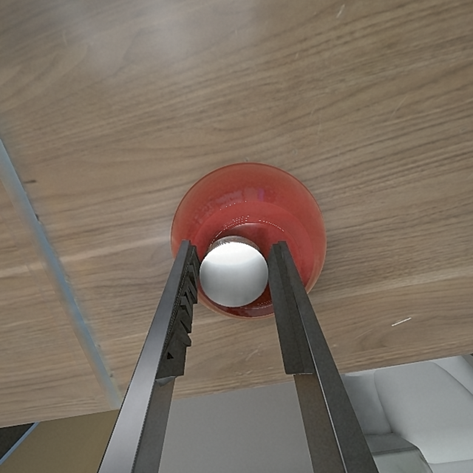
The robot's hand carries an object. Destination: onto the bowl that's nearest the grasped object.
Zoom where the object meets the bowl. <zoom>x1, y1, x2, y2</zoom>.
<zoom>120, 160, 350, 390</zoom>
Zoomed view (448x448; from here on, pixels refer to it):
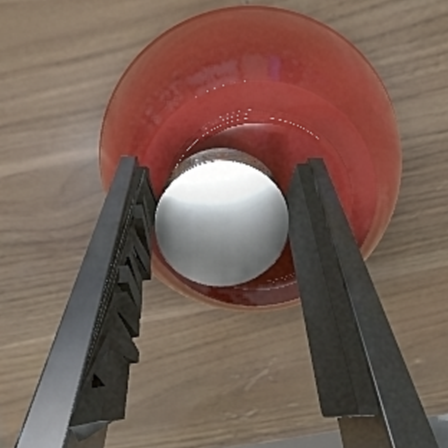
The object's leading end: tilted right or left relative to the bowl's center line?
left
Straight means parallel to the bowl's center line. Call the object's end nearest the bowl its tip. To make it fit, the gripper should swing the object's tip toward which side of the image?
Right
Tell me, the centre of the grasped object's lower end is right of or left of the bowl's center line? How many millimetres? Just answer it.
11.8 mm left
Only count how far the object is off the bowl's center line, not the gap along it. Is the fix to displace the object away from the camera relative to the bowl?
Yes
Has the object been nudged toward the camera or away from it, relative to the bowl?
Toward it
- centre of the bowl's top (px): [256, 205]
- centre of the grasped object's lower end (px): [221, 207]
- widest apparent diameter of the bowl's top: 169 px
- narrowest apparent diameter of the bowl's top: 158 px
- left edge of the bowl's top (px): [172, 210]
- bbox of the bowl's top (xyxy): [172, 120, 341, 279]
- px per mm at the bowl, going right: 2.8
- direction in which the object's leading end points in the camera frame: [-0.05, -0.20, 0.98]
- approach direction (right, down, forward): [0.01, -0.20, 0.98]
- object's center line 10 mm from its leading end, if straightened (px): [220, 221]
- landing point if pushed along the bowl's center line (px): [222, 195]
